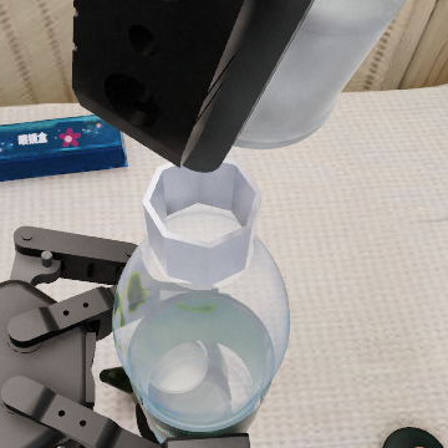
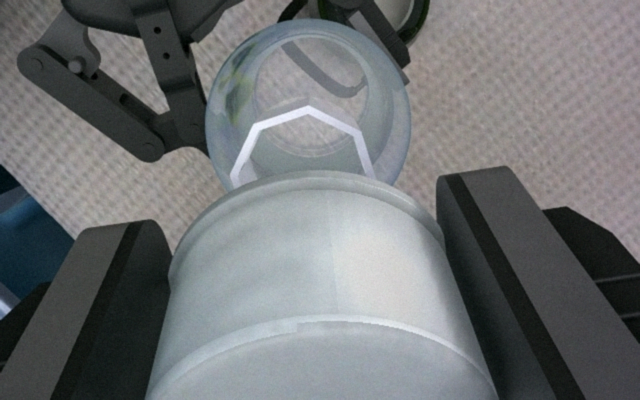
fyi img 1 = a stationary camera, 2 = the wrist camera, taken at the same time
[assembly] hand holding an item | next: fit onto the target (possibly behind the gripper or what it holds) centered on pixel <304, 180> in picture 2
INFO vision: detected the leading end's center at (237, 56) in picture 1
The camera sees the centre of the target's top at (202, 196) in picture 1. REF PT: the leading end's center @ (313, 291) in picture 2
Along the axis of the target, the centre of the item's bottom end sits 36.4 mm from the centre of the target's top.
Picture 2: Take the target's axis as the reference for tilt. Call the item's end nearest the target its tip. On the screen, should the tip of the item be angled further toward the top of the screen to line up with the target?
No
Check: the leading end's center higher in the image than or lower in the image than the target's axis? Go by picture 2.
lower
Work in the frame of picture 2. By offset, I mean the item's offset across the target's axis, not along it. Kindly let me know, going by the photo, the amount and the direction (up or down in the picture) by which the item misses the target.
Down, 5 mm
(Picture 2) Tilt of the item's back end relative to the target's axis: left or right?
right
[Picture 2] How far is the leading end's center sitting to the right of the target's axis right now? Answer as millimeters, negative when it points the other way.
2
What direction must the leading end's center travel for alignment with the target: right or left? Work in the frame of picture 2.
left
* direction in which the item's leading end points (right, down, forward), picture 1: [-0.28, 0.30, 0.91]
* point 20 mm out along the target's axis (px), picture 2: (301, 211)
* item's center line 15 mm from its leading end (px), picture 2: (319, 396)
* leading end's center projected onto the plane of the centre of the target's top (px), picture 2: (313, 208)
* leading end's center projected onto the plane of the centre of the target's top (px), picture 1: (226, 202)
